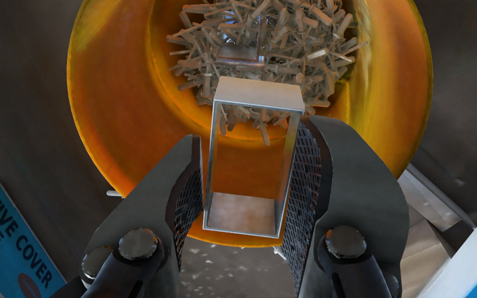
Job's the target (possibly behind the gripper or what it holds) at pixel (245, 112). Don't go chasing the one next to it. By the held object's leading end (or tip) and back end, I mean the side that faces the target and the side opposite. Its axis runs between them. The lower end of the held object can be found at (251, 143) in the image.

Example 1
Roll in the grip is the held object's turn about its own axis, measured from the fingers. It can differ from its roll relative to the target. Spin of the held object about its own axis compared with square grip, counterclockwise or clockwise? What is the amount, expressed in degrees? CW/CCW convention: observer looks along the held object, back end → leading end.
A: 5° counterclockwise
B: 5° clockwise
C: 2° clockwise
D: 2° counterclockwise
B
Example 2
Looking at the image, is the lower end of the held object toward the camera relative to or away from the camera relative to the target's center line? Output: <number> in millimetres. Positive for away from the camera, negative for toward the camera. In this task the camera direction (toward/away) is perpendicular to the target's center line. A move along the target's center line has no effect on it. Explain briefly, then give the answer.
Leading end at (251, 143), target at (245, 112)
Gap along the axis ≈ 1.2 mm
Pushed straight in, it lands at (251, 142)
Its miss has a component of 29.4 px away from the camera
Scale that way ≈ 2.67 px/mm
Offset = 29.4 / 2.67 = 11.0 mm
So: +11.0
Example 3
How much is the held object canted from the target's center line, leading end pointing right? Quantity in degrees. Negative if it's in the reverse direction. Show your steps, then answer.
Leading end at (251, 143)
20 mm back along its center line: (249, 175)
If it were straight, that would be at (248, 175)
The difference has a component of 0.4 px right
At about 3.36 px/mm, that's 0.4 / 3.36 = 0.1 mm
Its back end leans asin(0.1 / 20) = 0° that way
So: 0
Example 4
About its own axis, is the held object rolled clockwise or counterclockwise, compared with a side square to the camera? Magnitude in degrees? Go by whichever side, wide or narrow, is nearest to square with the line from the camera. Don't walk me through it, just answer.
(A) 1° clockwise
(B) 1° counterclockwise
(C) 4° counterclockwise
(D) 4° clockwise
D
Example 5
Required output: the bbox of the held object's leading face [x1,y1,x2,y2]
[209, 75, 299, 202]
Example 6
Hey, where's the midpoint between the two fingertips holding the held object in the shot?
(248, 144)
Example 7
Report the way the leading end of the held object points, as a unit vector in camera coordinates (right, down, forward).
[0.05, -0.47, 0.88]
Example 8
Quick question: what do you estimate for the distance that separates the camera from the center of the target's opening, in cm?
13.3 cm
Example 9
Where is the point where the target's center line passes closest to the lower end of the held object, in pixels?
(245, 113)
